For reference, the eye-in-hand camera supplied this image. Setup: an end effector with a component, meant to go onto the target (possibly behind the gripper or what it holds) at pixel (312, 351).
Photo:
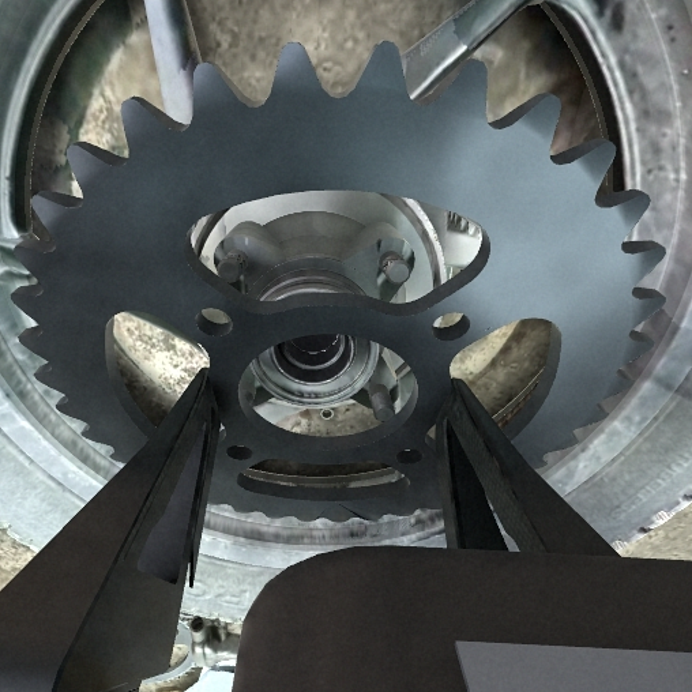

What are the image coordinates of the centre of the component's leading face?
(326, 386)

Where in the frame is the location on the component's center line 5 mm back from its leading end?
(327, 398)

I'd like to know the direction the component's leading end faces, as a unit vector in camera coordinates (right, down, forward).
[0.02, -0.62, 0.78]

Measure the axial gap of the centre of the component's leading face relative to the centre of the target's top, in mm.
26.7

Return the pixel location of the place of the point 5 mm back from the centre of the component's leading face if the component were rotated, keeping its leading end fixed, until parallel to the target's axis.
(327, 395)

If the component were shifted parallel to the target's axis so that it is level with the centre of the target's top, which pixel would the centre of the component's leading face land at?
(324, 351)

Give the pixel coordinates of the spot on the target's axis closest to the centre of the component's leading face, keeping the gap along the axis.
(312, 387)

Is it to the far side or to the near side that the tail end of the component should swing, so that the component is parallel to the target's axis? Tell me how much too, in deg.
16° to the near side

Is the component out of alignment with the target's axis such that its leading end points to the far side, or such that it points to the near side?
near side

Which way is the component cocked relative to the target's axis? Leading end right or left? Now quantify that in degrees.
1° right
